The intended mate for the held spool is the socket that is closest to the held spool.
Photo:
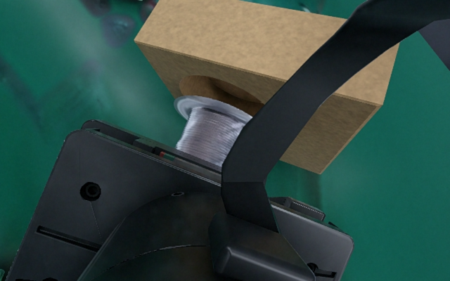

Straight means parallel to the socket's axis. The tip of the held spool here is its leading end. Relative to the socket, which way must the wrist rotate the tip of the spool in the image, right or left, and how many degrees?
Right, 3 degrees

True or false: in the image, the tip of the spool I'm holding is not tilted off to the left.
False

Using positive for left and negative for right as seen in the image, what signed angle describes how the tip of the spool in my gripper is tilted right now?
3°

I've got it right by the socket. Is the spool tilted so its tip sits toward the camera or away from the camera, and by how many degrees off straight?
Tip away from the camera, 2°

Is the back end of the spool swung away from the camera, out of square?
No

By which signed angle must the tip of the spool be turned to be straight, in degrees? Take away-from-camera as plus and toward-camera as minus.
-2°

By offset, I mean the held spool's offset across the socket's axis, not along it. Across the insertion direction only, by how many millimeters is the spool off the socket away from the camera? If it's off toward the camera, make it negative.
+10.5 mm

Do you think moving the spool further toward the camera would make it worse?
No
